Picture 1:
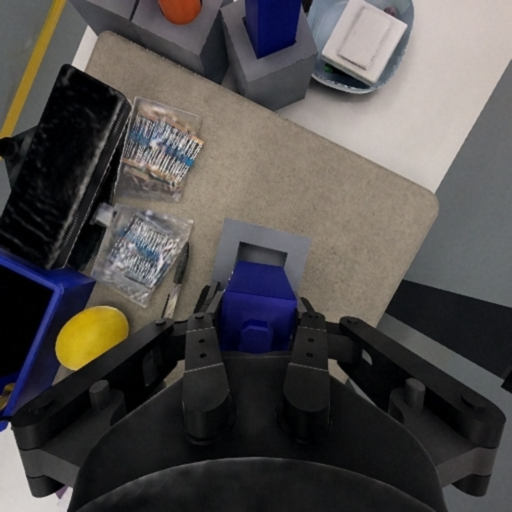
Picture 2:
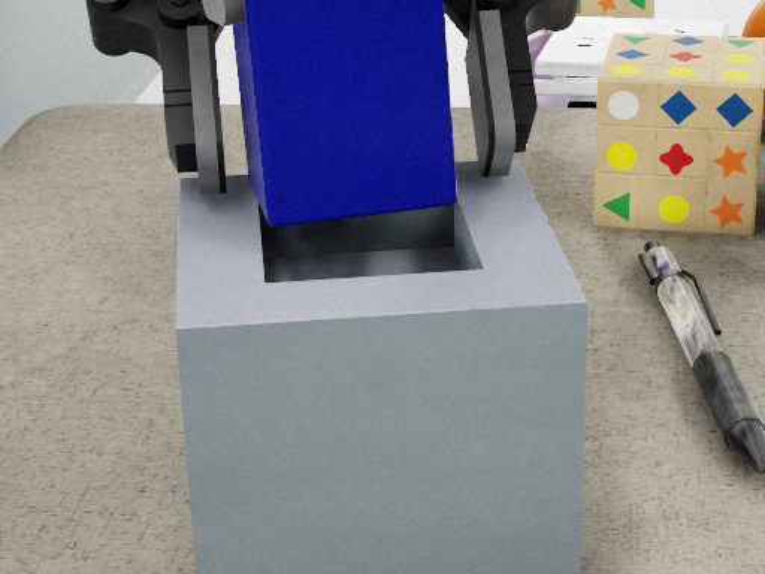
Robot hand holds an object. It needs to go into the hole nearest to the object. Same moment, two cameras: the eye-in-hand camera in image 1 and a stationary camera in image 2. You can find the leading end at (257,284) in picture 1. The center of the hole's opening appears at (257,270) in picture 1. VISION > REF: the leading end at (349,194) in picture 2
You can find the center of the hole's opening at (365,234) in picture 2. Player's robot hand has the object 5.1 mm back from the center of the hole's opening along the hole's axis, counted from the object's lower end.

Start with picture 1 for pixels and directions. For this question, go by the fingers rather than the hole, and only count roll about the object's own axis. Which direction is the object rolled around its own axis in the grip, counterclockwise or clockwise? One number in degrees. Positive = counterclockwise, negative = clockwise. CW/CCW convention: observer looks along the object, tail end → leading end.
-9
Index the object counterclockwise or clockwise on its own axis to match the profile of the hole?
Clockwise
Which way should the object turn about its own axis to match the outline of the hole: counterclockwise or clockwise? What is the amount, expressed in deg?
5 degrees clockwise
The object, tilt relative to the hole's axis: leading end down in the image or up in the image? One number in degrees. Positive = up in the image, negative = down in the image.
8
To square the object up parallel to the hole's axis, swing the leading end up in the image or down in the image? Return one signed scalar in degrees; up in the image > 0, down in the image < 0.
-8
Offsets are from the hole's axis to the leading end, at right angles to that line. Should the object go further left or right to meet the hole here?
right
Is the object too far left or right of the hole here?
left
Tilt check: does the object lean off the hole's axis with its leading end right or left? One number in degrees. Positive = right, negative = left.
0
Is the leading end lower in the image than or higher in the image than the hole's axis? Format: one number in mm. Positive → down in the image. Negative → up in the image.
13.2
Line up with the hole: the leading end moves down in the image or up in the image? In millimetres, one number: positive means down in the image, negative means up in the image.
-13.2
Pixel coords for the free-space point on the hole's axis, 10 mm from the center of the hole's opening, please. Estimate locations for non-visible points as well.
(257,272)
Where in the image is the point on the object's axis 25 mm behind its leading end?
(256,294)
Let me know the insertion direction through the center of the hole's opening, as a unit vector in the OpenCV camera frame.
[0.02, -0.07, 1.00]
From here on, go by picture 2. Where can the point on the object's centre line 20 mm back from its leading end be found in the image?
(342,113)
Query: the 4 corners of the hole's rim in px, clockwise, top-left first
(257,202), (454,189), (484,269), (264,285)
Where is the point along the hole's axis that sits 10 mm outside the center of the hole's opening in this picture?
(363,194)
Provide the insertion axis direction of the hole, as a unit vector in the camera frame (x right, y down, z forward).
[0.03, 0.91, 0.42]
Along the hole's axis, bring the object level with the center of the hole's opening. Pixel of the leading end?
(350,214)
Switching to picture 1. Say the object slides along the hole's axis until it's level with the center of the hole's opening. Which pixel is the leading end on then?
(257,283)
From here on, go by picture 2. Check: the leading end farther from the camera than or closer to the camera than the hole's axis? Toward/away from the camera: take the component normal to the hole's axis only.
Farther
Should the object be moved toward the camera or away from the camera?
toward the camera
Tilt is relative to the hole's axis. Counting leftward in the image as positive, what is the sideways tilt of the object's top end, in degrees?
3°
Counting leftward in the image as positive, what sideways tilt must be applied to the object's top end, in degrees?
-3°
